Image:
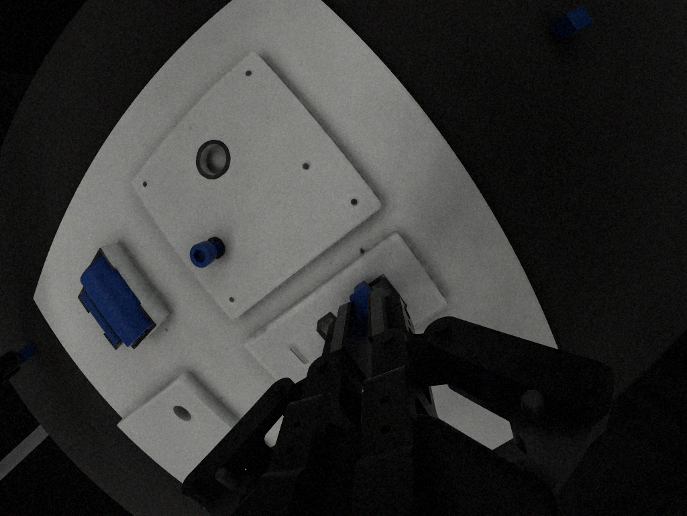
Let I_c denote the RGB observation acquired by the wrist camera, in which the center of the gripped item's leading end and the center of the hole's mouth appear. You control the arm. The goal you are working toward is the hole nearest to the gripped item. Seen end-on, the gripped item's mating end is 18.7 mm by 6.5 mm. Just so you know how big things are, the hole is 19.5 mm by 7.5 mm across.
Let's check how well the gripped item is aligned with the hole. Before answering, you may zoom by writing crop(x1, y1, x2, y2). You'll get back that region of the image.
crop(320, 240, 420, 340)
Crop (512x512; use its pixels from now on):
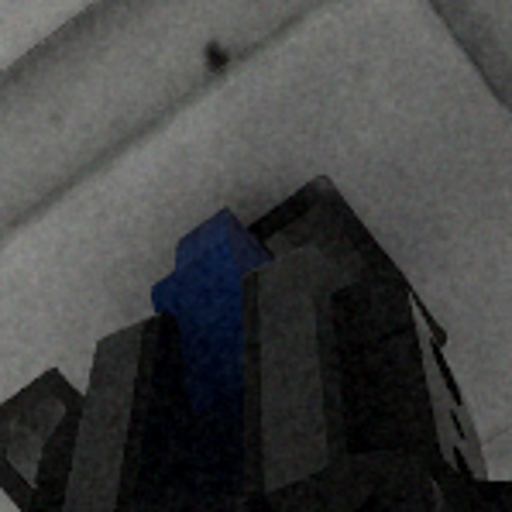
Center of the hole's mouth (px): [344, 290]
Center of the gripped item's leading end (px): [257, 286]
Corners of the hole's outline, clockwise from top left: [261, 242], [320, 201], [425, 337], [367, 376]
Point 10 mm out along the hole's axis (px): [351, 329]
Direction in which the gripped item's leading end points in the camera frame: [0.07, -0.38, 0.92]
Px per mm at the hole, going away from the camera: 8.7
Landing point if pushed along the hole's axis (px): [256, 275]
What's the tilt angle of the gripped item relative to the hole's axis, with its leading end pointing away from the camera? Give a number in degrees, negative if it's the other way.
-6
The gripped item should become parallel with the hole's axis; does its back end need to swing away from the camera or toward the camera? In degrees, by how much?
6° toward
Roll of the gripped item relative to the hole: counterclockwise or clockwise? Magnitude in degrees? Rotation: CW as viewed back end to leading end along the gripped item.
1° counterclockwise
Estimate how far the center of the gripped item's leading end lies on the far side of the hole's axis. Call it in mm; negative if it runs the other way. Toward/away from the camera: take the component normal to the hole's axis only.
-2.9
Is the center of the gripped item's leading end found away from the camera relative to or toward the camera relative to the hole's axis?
Toward
